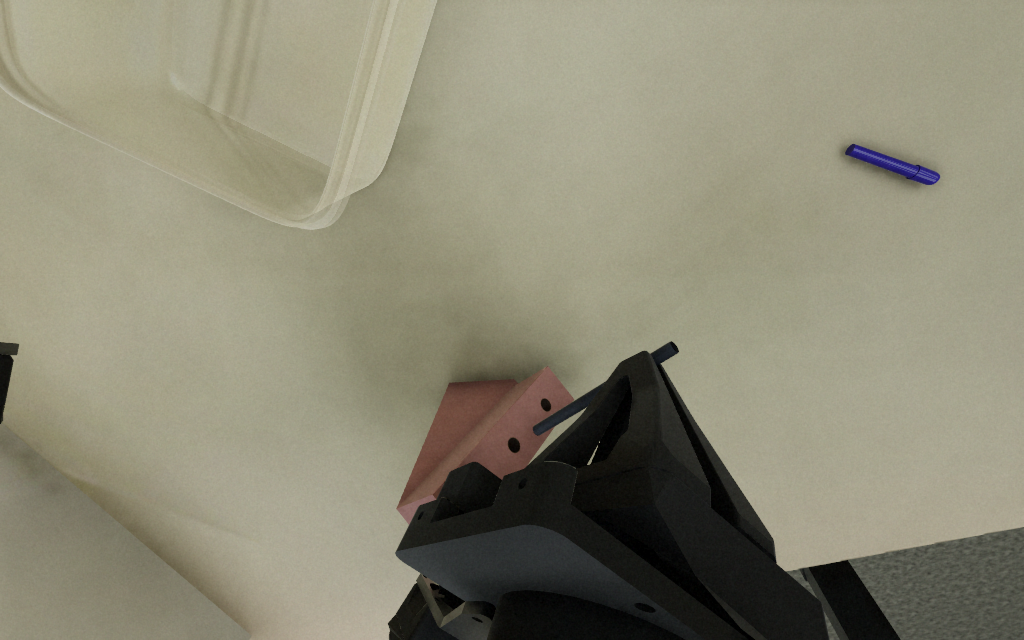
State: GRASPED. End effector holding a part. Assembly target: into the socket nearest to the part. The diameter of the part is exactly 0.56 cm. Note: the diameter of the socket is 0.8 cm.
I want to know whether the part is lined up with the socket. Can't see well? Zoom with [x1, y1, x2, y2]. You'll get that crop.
[470, 380, 580, 490]
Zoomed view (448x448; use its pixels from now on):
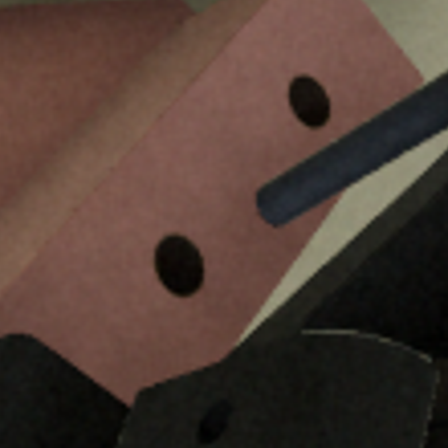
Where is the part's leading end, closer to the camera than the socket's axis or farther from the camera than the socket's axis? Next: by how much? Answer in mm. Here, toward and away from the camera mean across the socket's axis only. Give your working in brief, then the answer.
Leading end at [270, 206], socket at [179, 265]
Gap along the axis ≈ 25.3 mm
Pushed straight in, it lands at [153, 260]
Its miss has a component of 22.3 px closer to the camera
Scale that way ≈ 5.74 px/mm
Offset = 22.3 / 5.74 = 3.9 mm
So: closer, 3.9 mm
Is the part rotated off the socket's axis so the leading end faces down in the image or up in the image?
down
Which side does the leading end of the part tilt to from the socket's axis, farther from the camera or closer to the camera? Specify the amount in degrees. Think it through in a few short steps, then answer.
If it were straight, the part would be seen about 43° from end-on
It's seen about 52° from end-on
Its rear end leans 52 - 43 = 9° farther from the camera, so its leading end points closer to the camera
So: closer, 9°
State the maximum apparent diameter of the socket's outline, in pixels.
61 px
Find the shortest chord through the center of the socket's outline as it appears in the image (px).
45 px
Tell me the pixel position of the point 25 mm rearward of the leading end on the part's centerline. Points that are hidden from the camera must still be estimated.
[414, 119]
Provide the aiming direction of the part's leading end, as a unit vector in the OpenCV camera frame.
[-0.64, 0.55, 0.53]
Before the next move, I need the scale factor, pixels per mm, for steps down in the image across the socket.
7.6
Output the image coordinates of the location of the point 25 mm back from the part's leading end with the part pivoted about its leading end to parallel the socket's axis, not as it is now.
[407, 144]
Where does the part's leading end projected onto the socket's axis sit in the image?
[297, 213]
